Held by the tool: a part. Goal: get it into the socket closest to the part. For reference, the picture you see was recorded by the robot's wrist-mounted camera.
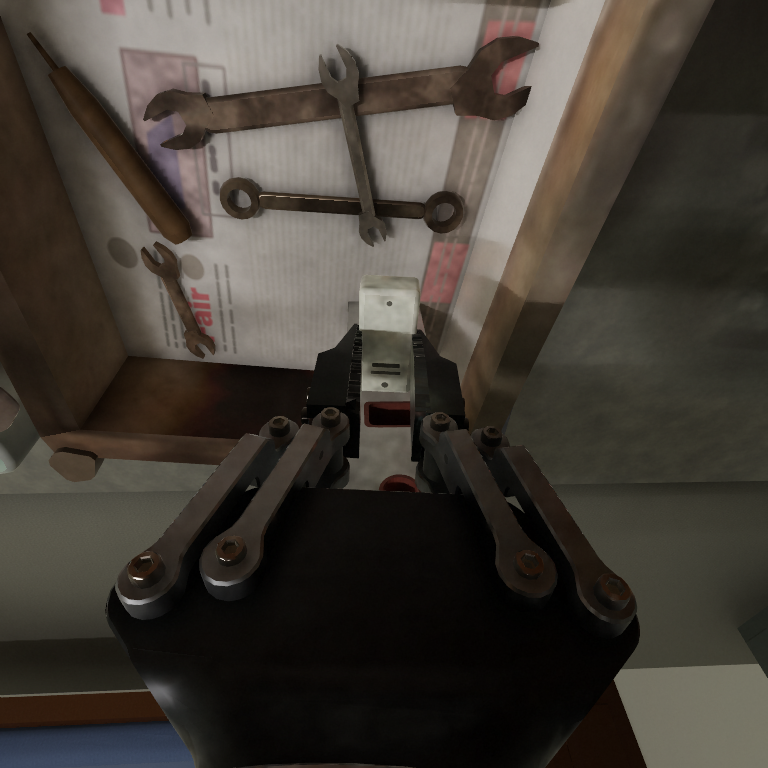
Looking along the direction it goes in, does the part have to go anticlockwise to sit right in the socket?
Yes

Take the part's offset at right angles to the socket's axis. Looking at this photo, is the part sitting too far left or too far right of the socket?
It's sitting too far left.

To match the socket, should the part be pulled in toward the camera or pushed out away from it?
Pushed out
